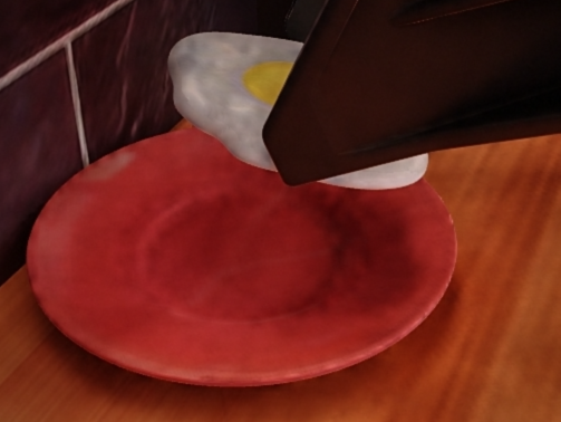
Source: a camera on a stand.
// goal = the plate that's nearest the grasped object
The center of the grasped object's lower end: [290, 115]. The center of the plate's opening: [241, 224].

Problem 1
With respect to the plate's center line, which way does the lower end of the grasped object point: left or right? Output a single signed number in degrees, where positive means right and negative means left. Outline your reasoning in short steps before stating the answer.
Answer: Lower end at [290, 115]
10 mm back along its center line: [303, 72]
If it were straight, that would be at [289, 71]
The difference has a component of 14.2 px right
At about 4.98 px/mm, that's 14.2 / 4.98 = 2.9 mm
Its back end leans asin(2.9 / 10) = 17° that way, so its lower end points left
=> -17
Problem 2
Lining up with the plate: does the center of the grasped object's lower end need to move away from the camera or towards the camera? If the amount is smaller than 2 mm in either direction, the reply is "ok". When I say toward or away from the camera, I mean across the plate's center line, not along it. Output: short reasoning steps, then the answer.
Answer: Lower end at [290, 115], plate at [241, 224]
Gap along the axis ≈ 28.4 mm
Pushed straight in, it lands at [292, 226]
Its miss has a component of 3.7 px towards the camera
Scale that way ≈ 2.59 px/mm
Offset = 3.7 / 2.59 = 1.4 mm
=> ok
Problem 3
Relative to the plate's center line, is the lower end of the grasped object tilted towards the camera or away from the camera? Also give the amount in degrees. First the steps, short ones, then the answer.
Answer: Lower end at [290, 115]
10 mm back along its center line: [303, 72]
If it were straight, that would be at [289, 71]
The difference has a component of 0.5 px away from the camera
At about 2.2 px/mm, that's 0.5 / 2.2 = 0.2 mm
Its back end leans asin(0.2 / 10) = 1° that way, so its lower end points towards the camera
=> 1° towards
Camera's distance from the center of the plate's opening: 21.1 cm
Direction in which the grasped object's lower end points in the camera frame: [-0.22, 0.83, 0.51]
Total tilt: 17°
